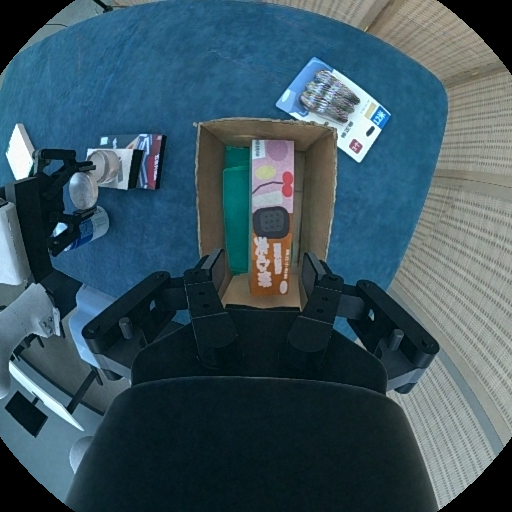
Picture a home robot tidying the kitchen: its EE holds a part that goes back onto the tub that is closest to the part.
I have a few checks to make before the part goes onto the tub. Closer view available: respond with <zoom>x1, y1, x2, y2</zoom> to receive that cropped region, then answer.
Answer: <zoom>30, 130, 160, 260</zoom>
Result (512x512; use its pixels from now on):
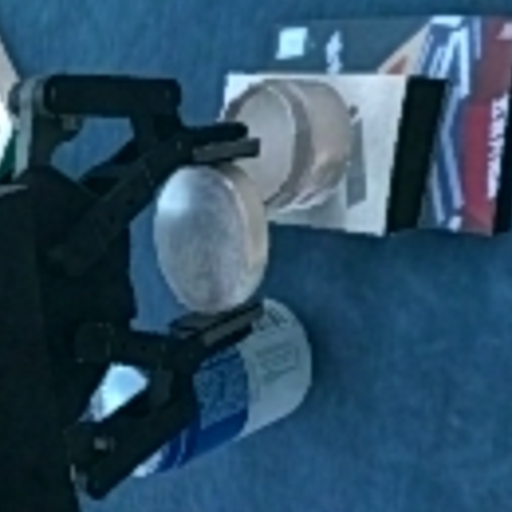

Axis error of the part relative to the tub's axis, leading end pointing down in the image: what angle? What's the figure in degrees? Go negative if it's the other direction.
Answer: -4.5

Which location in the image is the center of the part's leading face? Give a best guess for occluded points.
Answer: x=220, y=232

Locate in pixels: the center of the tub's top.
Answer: x=251, y=146

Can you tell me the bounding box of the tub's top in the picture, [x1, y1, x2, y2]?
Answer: [211, 83, 296, 209]

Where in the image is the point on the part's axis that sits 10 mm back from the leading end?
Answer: x=202, y=238

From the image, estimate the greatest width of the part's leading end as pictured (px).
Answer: 149

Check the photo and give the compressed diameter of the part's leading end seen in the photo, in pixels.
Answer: 94

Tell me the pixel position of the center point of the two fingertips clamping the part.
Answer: x=242, y=227

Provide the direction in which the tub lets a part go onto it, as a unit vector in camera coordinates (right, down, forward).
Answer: [0.05, -0.37, 0.93]

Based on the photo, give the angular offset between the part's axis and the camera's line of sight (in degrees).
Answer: 48.6

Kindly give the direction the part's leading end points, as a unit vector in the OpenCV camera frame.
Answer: [0.08, -0.44, 0.89]

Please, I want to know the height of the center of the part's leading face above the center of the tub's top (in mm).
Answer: 22.8

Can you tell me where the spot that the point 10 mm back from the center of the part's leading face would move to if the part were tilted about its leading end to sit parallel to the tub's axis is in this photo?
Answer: x=202, y=236

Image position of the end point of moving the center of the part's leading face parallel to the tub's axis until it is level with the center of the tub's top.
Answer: x=258, y=225
